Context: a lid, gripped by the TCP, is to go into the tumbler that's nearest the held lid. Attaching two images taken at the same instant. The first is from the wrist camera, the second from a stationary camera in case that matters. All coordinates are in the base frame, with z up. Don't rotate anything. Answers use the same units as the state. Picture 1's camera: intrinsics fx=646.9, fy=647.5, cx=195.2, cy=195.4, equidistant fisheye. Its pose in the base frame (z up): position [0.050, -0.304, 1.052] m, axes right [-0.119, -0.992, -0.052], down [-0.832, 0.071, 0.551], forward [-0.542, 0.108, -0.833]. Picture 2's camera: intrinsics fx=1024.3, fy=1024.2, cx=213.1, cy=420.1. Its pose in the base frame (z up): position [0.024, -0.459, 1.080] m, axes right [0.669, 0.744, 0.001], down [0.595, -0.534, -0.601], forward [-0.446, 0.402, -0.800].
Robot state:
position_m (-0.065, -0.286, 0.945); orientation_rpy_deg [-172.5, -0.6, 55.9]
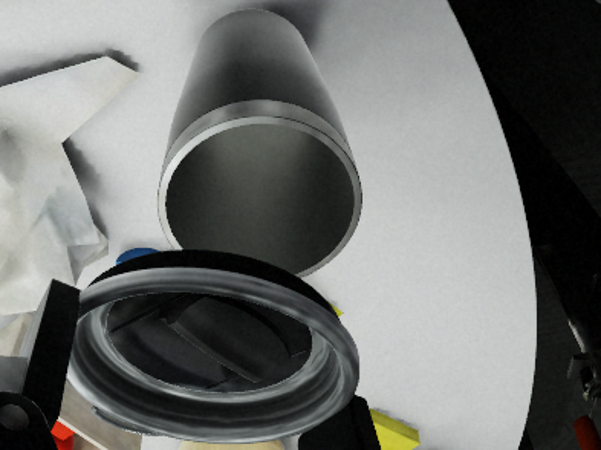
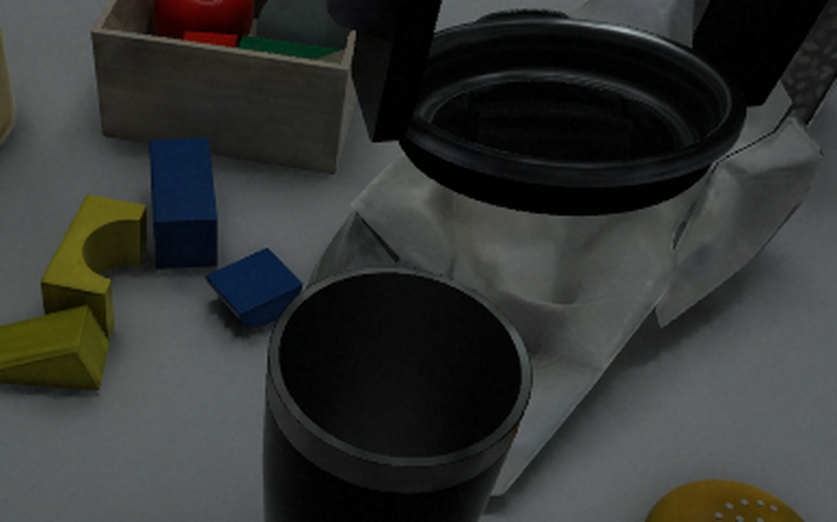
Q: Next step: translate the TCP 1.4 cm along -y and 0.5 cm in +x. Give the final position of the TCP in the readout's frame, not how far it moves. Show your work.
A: Now at (-0.065, -0.286, 0.945)
Move by (0.005, -0.014, 0.000)
x: -0.065 + 0.005 = -0.060
y: -0.286 - 0.014 = -0.300
z: 0.945 + 0.000 = 0.945
Answer: (-0.060, -0.300, 0.945)

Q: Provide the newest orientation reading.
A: [-172.5, -0.6, 55.9]
